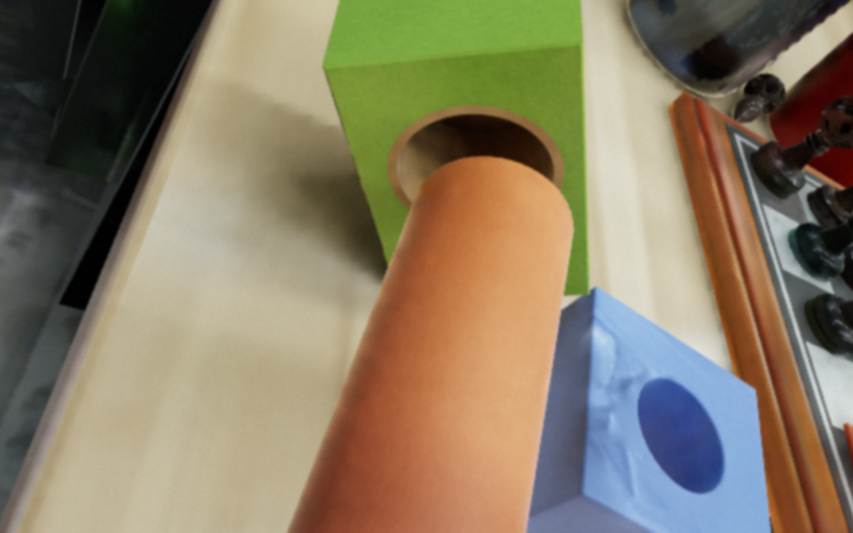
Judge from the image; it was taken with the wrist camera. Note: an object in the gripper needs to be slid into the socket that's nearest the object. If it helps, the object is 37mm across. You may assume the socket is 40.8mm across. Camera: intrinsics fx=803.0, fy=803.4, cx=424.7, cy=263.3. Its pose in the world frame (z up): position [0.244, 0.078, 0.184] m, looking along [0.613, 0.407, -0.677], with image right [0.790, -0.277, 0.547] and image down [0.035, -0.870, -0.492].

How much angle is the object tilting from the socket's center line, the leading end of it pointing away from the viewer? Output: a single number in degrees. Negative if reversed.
6

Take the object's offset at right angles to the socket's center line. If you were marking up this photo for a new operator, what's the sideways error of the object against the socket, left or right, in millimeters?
Right, 5 mm

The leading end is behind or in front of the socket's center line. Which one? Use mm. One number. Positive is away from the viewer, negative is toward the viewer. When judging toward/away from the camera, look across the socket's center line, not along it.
-11

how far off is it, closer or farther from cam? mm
closer, 11 mm

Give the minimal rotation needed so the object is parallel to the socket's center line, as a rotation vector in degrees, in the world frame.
[0, 0, 11]

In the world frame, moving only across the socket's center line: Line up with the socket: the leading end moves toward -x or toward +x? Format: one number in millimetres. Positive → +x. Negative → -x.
2

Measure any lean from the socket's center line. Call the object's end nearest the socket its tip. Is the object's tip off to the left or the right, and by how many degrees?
The right, 9°

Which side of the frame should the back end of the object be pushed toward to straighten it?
Right

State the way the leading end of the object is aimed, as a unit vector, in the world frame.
[0.58, 0.81, -0.01]

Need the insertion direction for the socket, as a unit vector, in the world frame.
[0.42, 0.91, 0.00]

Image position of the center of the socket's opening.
(474, 175)

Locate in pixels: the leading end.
(492, 221)

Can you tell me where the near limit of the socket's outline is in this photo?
(477, 114)

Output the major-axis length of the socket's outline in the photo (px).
157

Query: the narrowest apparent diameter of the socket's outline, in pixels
113

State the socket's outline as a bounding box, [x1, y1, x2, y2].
[397, 114, 554, 227]

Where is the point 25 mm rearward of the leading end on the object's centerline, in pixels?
(471, 299)

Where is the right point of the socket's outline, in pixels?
(554, 178)

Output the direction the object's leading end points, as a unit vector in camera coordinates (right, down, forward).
[0.23, -0.68, 0.69]

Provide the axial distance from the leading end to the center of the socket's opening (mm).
26

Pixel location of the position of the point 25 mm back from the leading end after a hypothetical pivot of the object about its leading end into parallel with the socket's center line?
(488, 309)

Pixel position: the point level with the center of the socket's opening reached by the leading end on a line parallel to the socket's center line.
(495, 142)
